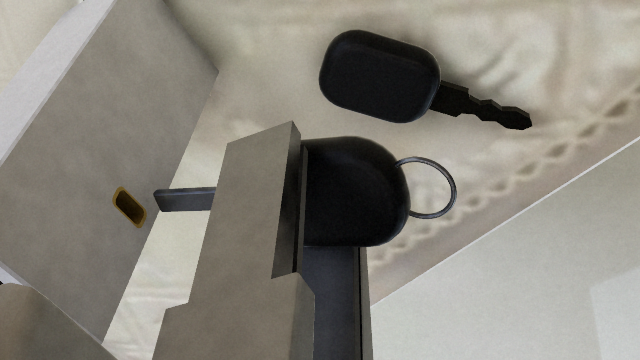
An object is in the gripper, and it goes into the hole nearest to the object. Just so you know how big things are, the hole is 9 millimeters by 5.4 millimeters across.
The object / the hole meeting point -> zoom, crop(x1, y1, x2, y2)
crop(90, 120, 230, 260)
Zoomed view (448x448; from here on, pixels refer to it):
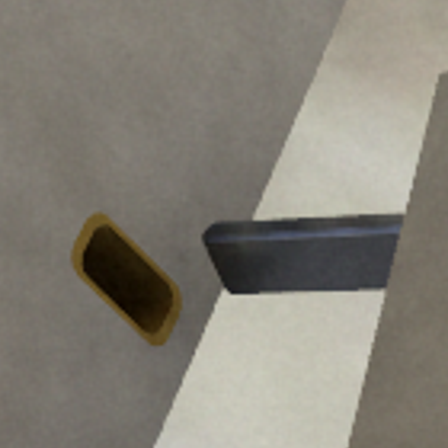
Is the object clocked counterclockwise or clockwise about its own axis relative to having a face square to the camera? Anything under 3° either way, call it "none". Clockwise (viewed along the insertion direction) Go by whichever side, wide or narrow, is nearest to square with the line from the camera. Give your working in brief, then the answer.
Across its leading end, its midline runs from (203, 226) to (233, 290)
Square to the camera, that would run from (216, 220) to (219, 297)
So it's rolled about 32° counterclockwise
=> counterclockwise
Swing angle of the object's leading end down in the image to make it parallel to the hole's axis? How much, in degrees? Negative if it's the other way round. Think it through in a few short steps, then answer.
Leading end at (218, 258)
10 mm back along its center line: (320, 254)
If it were straight, that would be at (314, 220)
The difference has a component of 33.4 px down in the image
At about 13.14 px/mm, that's 33.4 / 13.14 = 2.5 mm
Its back end leans asin(2.5 / 10) = 14° that way, so its leading end points up in the image
=> 14
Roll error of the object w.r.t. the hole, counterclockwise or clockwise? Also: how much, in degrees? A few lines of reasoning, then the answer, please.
Across its leading end, its midline runs from (203, 226) to (233, 290)
Matched to the hole, that would run from (198, 232) to (237, 285)
So it's rolled about 13° clockwise
=> clockwise, 13°
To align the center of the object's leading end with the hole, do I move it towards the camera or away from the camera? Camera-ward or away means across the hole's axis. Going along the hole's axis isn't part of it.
towards
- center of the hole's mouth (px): (128, 279)
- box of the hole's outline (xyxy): [82, 225, 171, 333]
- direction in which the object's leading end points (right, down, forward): [-0.88, 0.05, 0.47]
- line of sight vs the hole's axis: 48°
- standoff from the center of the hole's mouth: 4.3 mm
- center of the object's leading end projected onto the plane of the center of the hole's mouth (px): (178, 274)
